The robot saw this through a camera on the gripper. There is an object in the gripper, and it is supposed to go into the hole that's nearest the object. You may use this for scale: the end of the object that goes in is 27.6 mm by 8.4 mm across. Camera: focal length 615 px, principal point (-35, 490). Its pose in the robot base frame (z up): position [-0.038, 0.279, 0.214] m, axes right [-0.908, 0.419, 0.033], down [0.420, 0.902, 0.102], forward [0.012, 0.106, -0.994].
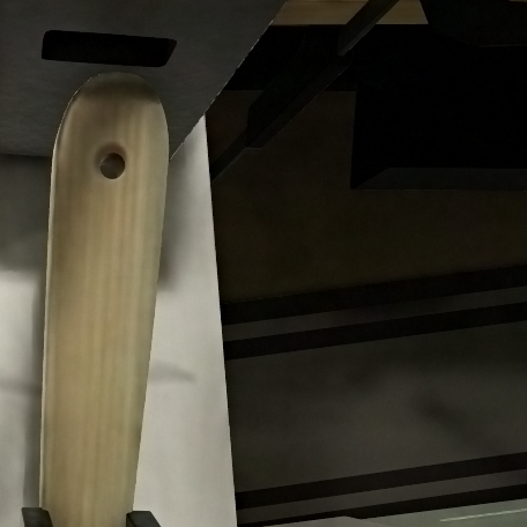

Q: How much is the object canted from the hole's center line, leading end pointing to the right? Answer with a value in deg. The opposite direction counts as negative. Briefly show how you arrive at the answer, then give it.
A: Leading end at (116, 77)
50 mm back along its center line: (97, 293)
If it were straight, that would be at (97, 291)
The difference has a component of 0.6 px to the right
At about 4.06 px/mm, that's 0.6 / 4.06 = 0.1 mm
Its tail end leans asin(0.1 / 50) = 0° that way
Final answer: 0

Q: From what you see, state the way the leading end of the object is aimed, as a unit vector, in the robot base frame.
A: [-0.46, -0.88, 0.07]

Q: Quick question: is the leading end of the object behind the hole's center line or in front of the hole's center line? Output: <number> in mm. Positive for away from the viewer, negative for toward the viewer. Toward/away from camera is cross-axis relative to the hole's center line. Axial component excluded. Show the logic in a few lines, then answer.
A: Leading end at (116, 77), hole at (106, 49)
Gap along the axis ≈ 5.3 mm
Pushed straight in, it lands at (118, 54)
Its miss has a component of 5.3 px away from the viewer
Scale that way ≈ 2.58 px/mm
Offset = 5.3 / 2.58 = 2.1 mm
Final answer: +2.1

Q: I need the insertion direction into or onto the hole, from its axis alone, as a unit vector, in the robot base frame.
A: [-0.48, -0.88, 0.00]

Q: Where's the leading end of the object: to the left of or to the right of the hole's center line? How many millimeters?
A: Right, 2.8 mm

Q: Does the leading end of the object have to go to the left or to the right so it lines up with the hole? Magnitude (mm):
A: Left, 2.8 mm

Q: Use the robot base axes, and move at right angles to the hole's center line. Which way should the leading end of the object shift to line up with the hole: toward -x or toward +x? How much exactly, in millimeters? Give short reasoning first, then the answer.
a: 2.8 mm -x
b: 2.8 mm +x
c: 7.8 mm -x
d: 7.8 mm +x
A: Move to the right ≈ -2.8 mm, along [-0.86, 0.47, 0.21]
Move away from the viewer ≈ -2.0 mm, along [-0.19, 0.10, -0.98]
x: -2.8 × -0.86 + -2.0 × -0.19 = 2.8 mm
Final answer: b

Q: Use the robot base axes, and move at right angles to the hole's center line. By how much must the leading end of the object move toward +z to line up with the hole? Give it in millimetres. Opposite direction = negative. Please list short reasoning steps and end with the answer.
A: Move to the right ≈ -2.8 mm, along [-0.86, 0.47, 0.21]
Move away from the viewer ≈ -2.0 mm, along [-0.19, 0.10, -0.98]
z: -2.8 × 0.21 + -2.0 × -0.98 = 1.4 mm
Final answer: +1.4

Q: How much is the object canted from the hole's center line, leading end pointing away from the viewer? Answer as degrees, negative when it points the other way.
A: -4

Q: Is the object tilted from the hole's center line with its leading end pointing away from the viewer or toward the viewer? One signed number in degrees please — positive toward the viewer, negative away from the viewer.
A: +4

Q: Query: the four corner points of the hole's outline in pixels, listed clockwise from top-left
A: (44, 29), (179, 38), (164, 68), (39, 59)

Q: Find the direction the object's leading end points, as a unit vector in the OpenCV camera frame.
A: [0.05, -0.98, -0.17]

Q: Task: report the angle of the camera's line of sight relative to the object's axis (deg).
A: 66 degrees

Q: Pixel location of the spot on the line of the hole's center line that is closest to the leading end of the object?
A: (104, 73)
